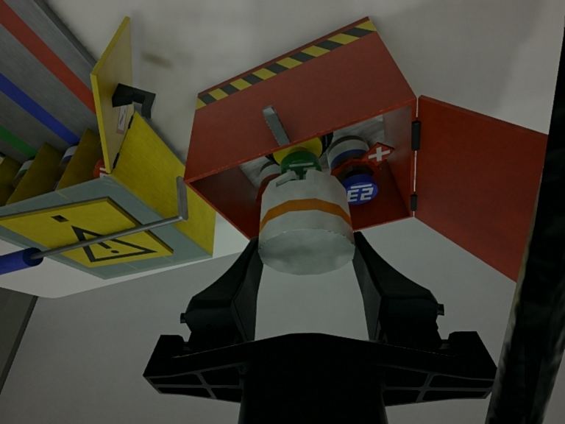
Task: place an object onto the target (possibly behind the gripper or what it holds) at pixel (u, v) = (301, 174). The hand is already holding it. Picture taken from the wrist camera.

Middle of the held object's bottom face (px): (303, 199)
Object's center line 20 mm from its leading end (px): (304, 220)
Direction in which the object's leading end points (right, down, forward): [0.01, -0.80, 0.61]
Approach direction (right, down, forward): [-0.07, -0.83, 0.56]
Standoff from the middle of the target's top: 20 mm
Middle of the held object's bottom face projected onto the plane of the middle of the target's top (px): (300, 179)
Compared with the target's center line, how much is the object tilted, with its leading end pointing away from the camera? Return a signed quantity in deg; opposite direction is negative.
+3.9
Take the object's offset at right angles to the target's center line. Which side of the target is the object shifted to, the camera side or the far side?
The far side, 5 mm.
